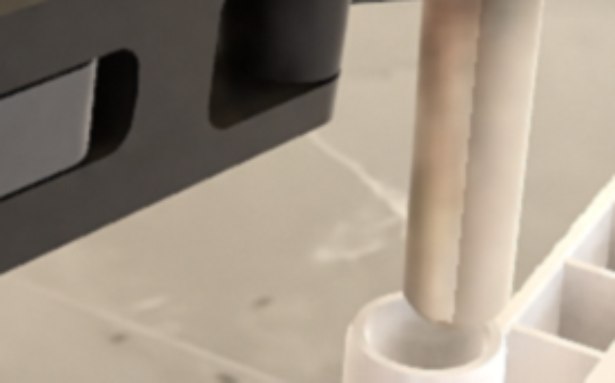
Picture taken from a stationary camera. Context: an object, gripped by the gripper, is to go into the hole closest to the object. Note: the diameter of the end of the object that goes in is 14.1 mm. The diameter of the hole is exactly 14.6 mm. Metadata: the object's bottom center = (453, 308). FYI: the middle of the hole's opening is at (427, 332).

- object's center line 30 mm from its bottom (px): (472, 98)
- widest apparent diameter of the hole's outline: 121 px
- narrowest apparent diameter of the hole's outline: 69 px
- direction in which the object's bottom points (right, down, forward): [-0.06, 0.90, 0.42]
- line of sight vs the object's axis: 57°
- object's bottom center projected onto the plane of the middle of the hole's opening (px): (451, 328)
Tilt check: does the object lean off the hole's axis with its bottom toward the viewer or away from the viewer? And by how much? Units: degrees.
toward, 1°
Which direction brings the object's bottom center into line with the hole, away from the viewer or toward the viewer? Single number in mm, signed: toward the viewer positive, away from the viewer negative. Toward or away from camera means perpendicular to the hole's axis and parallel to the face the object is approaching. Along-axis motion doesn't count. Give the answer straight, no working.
1.3
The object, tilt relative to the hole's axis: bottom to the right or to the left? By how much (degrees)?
0°
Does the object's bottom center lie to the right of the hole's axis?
yes
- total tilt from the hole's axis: 1°
